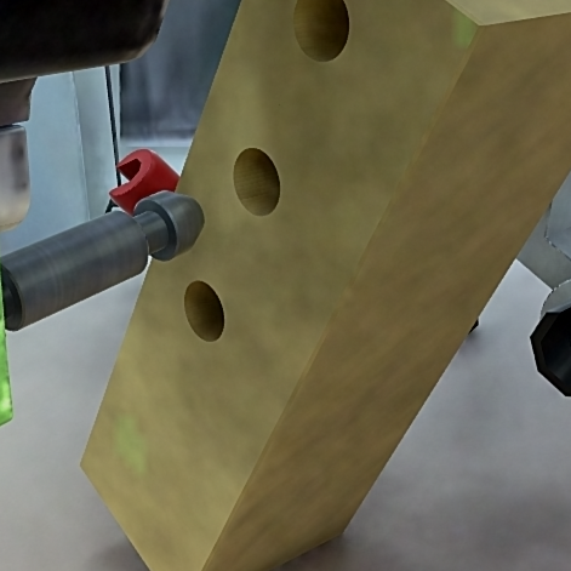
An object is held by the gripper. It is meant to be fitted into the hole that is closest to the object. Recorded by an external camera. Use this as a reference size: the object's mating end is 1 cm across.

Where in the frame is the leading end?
[190, 214]

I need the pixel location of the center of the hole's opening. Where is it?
[256, 182]

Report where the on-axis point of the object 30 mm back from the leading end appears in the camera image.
[37, 281]

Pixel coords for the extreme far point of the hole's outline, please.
[234, 187]

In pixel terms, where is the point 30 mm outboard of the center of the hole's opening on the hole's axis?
[99, 219]

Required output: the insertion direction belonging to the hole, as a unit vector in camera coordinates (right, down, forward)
[0.80, -0.20, 0.57]

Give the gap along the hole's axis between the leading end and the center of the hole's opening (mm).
12.9 mm

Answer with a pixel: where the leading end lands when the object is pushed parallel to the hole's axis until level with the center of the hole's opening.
[253, 198]

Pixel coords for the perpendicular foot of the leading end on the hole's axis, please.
[193, 197]

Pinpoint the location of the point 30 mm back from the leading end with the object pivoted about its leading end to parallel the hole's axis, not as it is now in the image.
[20, 256]

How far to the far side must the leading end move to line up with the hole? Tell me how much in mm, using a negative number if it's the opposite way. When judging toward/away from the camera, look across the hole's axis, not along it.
-1.6

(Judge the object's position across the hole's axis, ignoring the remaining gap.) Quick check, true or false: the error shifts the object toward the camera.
False

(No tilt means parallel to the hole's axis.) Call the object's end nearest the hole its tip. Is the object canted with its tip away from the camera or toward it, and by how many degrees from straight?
Tip away from the camera, 4°

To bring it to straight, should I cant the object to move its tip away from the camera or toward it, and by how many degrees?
Tip toward the camera, 4°

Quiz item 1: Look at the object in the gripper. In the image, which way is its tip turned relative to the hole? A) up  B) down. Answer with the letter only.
A

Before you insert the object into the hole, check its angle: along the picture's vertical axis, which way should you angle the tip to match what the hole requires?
Down

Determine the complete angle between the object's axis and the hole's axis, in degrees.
8°
